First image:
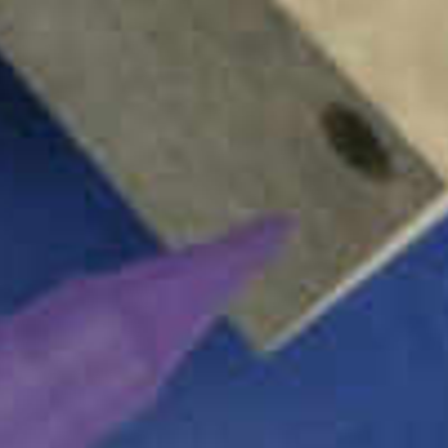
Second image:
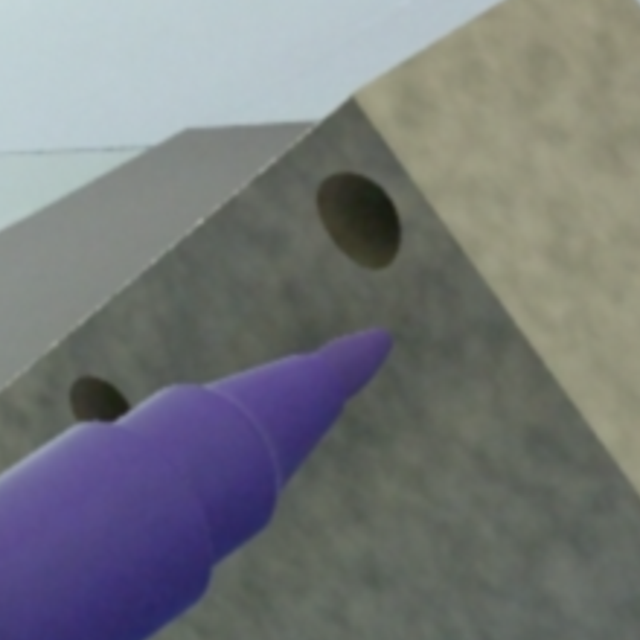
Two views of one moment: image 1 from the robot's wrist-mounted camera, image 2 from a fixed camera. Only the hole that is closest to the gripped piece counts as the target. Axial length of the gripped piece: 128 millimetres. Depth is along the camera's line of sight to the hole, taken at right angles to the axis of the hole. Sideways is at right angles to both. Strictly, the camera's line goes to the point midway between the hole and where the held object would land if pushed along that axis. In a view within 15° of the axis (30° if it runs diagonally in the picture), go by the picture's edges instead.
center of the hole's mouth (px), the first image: (356, 143)
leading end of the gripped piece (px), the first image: (291, 218)
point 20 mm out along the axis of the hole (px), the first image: (174, 282)
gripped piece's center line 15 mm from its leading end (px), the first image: (154, 309)
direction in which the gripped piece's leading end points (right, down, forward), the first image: [0.84, -0.53, 0.14]
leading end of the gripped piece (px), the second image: (388, 335)
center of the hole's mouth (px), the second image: (359, 219)
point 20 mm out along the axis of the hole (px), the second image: (193, 329)
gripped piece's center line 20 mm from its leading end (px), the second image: (211, 460)
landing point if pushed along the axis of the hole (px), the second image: (431, 305)
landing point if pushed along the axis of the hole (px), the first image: (338, 183)
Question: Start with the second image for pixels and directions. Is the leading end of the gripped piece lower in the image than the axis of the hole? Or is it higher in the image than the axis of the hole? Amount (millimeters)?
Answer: lower, 8.8 mm
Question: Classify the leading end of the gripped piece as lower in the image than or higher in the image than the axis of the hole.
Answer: lower
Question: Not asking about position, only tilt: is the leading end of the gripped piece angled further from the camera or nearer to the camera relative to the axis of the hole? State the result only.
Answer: nearer
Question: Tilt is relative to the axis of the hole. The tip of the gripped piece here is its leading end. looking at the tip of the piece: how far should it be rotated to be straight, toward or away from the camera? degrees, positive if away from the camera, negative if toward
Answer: +4°
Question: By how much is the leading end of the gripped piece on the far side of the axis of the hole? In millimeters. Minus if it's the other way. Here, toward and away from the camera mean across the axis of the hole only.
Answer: -1.3
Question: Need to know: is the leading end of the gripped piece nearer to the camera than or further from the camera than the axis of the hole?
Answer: nearer
